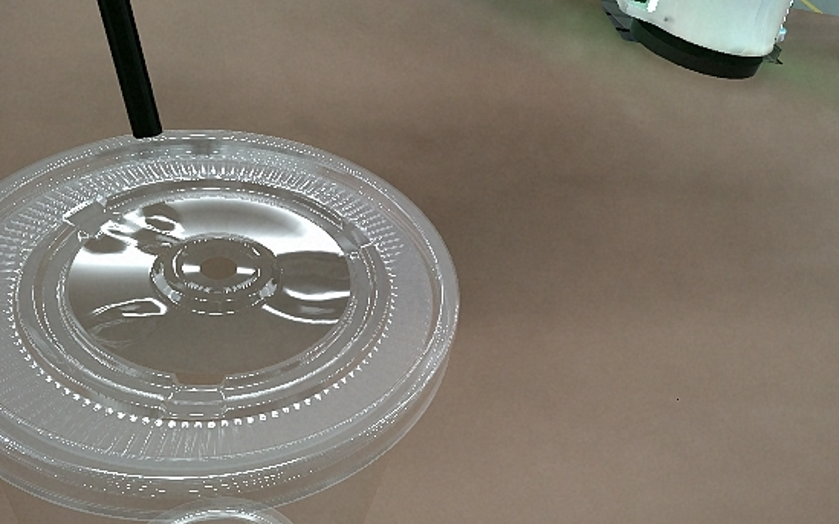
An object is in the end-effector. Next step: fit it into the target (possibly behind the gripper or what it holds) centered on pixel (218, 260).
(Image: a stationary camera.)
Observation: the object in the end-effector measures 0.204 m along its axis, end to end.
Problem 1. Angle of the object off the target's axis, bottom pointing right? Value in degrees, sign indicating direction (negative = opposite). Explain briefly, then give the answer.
Bottom at (148, 134)
20 mm back along its center line: (123, 37)
If it were straight, that would be at (144, 47)
The difference has a component of 22.8 px left
At about 5.65 px/mm, that's 22.8 / 5.65 = 4.0 mm
Its top leans asin(4.0 / 20) = 12° that way, so its bottom points right
Final answer: 12
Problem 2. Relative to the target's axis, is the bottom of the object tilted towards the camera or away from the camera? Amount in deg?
Towards, 19 degrees
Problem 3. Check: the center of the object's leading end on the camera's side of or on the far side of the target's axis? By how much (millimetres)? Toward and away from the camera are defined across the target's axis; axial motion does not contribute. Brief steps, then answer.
Bottom at (148, 134), target at (218, 260)
Gap along the axis ≈ 13.3 mm
Pushed straight in, it lands at (150, 185)
Its miss has a component of 75.5 px away from the camera
Scale that way ≈ 2.96 px/mm
Offset = 75.5 / 2.96 = 25.5 mm
Final answer: Far side, 25.5 mm
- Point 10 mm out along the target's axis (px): (219, 222)
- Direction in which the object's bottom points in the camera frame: [0.06, 0.91, 0.40]
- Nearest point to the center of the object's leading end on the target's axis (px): (219, 208)
